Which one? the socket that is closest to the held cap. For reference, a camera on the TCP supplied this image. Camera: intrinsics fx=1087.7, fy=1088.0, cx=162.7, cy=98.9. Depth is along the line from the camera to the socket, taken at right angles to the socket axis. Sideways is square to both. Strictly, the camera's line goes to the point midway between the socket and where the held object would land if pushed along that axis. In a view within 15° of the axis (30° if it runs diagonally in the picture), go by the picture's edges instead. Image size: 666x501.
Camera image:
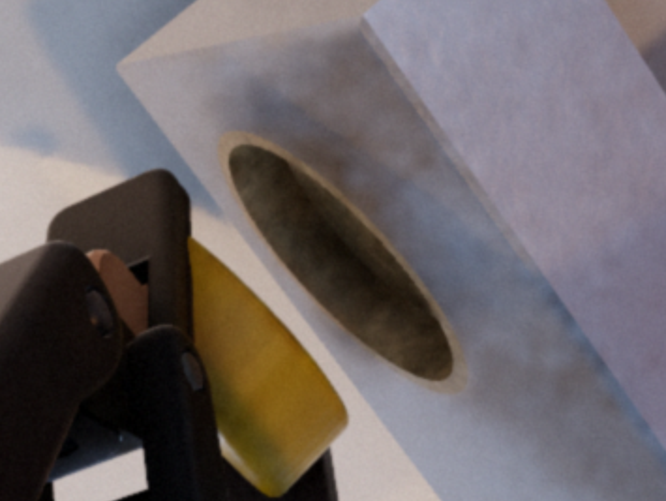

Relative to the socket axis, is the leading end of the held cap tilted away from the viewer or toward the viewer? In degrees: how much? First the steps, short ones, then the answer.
If it were straight, the held cap would be seen about 79° from end-on
It's seen about 81° from end-on
Its tail end leans 81 - 79 = 2° away from the viewer, so its leading end points toward the viewer
So: 2° toward
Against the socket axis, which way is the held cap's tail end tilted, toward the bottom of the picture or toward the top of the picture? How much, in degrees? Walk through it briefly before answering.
Leading end at (251, 317)
10 mm back along its center line: (203, 363)
If it were straight, that would be at (203, 362)
The difference has a component of 1.3 px toward the bottom of the picture
At about 6.85 px/mm, that's 1.3 / 6.85 = 0.2 mm
Its tail end leans asin(0.2 / 10) = 1° that way, so its leading end points toward the top of the picture
So: 1° down
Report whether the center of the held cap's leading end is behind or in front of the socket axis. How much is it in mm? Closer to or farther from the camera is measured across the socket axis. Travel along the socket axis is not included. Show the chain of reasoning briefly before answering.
Leading end at (251, 317), socket at (333, 263)
Gap along the axis ≈ 10.9 mm
Pushed straight in, it lands at (302, 270)
Its miss has a component of 27.3 px away from the viewer
Scale that way ≈ 1.83 px/mm
Offset = 27.3 / 1.83 = 14.9 mm
So: 14.9 mm behind
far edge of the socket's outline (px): (305, 288)
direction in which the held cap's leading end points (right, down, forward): [0.73, -0.64, 0.23]
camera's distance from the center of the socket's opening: 15.6 cm
